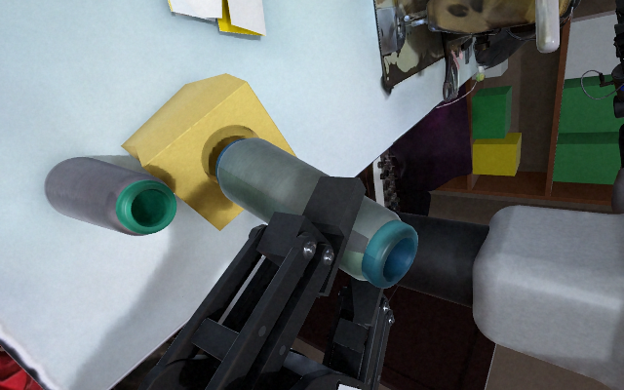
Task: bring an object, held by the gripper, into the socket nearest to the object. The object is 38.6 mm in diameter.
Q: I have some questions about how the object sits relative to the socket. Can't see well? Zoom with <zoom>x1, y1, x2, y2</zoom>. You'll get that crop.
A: <zoom>90, 20, 460, 390</zoom>
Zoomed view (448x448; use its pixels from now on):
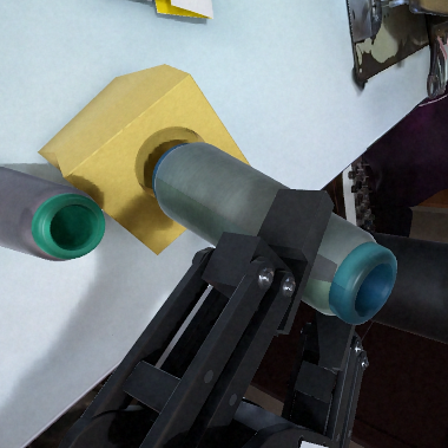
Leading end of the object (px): (187, 178)
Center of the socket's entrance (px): (174, 165)
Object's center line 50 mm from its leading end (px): (248, 215)
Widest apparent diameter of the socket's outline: 78 px
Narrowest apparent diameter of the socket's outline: 71 px
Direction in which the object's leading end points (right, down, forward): [-0.62, -0.34, 0.70]
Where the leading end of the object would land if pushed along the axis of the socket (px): (169, 161)
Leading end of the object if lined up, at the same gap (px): (192, 182)
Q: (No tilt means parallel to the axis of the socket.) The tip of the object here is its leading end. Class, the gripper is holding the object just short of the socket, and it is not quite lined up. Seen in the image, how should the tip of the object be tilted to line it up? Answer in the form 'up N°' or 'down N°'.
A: up 4°
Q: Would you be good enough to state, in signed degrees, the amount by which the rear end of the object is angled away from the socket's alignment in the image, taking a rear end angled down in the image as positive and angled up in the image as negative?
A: -4°
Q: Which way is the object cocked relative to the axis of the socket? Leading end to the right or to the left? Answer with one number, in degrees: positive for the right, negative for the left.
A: -6
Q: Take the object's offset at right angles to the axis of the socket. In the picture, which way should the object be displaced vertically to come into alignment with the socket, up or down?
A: Down
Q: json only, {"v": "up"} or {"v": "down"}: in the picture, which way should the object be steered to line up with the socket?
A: {"v": "down"}
